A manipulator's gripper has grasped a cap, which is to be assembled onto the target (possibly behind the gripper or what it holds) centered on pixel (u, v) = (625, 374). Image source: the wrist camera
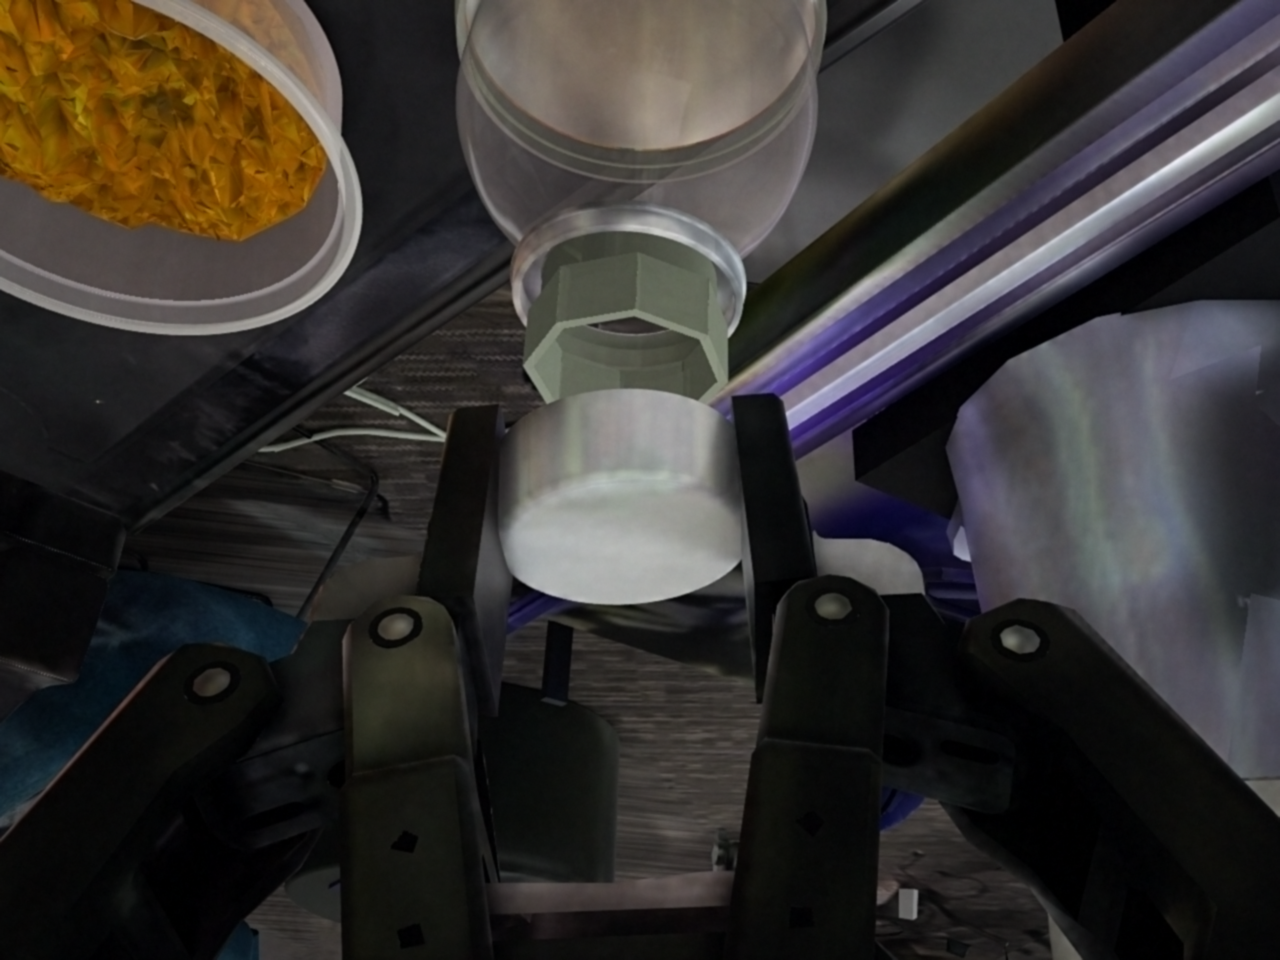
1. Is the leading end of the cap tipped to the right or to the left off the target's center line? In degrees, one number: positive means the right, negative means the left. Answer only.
-5
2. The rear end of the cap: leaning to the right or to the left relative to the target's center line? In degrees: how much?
Right, 5 degrees
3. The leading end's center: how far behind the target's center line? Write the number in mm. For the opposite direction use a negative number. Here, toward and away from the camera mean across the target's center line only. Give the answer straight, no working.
1.6
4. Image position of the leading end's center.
[620, 462]
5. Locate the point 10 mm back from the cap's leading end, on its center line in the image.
[623, 524]
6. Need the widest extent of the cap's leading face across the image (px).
251 px
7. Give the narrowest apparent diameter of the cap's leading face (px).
137 px
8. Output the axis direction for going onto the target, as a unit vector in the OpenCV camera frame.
[0.03, -0.85, 0.52]
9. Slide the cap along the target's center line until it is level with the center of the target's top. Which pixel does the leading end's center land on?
[624, 380]
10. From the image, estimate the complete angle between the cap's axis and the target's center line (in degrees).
5 degrees
